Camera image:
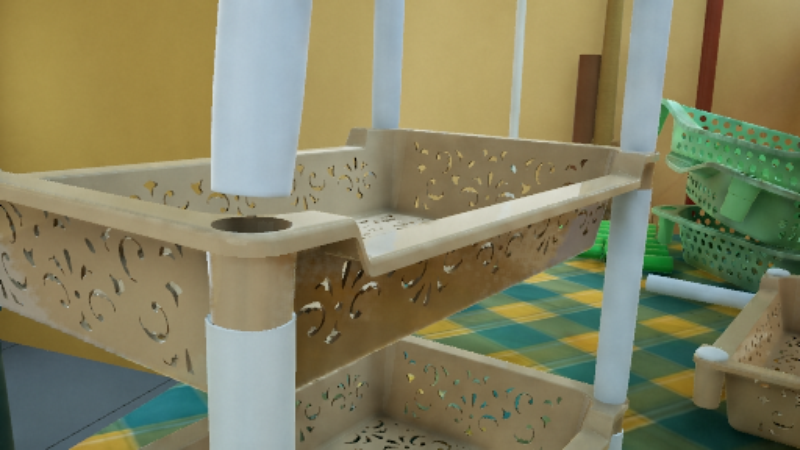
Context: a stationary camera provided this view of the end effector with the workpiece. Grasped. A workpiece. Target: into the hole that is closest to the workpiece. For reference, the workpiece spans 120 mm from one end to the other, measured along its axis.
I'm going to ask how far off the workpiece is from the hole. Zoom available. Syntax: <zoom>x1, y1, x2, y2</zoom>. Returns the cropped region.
<zoom>60, 0, 400, 340</zoom>
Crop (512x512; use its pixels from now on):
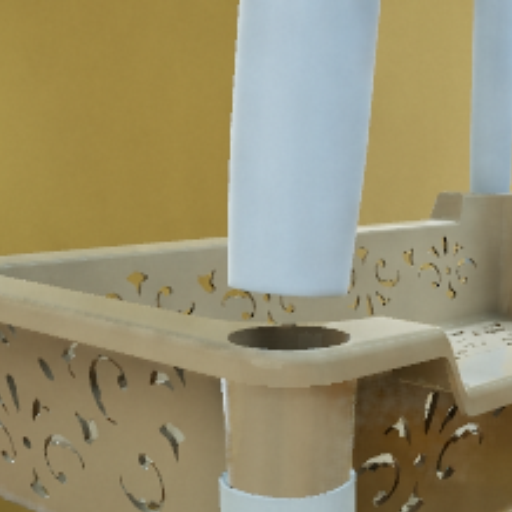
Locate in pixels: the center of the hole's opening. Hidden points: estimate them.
[289, 337]
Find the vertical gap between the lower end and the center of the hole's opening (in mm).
7.0
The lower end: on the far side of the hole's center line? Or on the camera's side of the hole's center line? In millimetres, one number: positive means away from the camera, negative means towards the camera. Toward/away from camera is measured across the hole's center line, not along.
-4.1
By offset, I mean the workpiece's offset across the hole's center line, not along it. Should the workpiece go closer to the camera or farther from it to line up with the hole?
Farther
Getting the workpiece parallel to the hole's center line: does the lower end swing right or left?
Right
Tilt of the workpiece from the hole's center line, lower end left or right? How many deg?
5° left
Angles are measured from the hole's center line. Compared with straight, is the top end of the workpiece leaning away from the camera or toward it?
Away
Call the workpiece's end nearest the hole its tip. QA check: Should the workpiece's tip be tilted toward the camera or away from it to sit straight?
The tip should be tilted 5° away from the camera.
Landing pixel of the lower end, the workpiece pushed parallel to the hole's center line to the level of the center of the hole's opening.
[288, 344]
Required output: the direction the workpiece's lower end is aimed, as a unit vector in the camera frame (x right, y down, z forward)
[-0.10, 0.99, 0.10]
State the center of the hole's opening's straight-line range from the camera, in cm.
14.5 cm
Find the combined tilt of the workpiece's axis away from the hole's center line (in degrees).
7
